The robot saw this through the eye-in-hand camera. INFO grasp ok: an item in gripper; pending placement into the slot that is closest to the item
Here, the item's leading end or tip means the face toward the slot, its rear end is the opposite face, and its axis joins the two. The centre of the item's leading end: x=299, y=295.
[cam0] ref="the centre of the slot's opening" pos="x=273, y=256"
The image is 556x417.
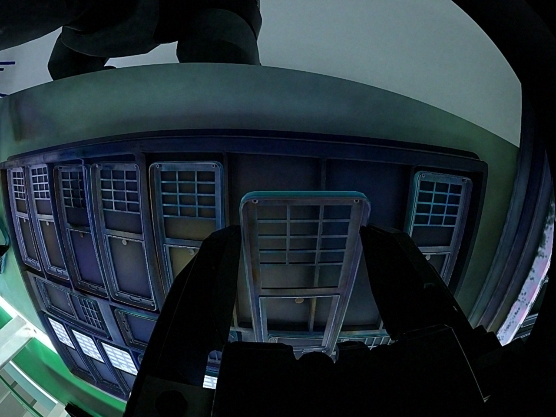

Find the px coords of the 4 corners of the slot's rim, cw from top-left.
x=226, y=152, x=322, y=153, x=309, y=332, x=237, y=329

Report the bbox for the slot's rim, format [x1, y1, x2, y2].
[226, 152, 322, 332]

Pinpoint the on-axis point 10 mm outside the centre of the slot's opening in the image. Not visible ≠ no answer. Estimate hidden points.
x=272, y=263

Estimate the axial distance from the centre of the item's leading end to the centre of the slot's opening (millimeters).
34.9 mm

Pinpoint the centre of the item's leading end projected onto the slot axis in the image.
x=269, y=283

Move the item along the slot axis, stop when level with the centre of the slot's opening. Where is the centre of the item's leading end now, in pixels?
x=297, y=267

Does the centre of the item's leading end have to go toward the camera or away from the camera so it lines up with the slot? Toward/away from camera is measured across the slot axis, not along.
toward

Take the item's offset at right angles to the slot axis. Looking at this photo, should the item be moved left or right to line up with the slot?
It should be moved left.

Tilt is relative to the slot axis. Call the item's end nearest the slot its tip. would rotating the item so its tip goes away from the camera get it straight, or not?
yes

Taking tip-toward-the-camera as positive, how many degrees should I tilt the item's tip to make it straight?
-13 degrees

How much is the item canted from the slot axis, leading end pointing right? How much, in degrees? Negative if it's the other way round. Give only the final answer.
-3

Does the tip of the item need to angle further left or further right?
Further right

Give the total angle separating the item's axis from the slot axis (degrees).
13°
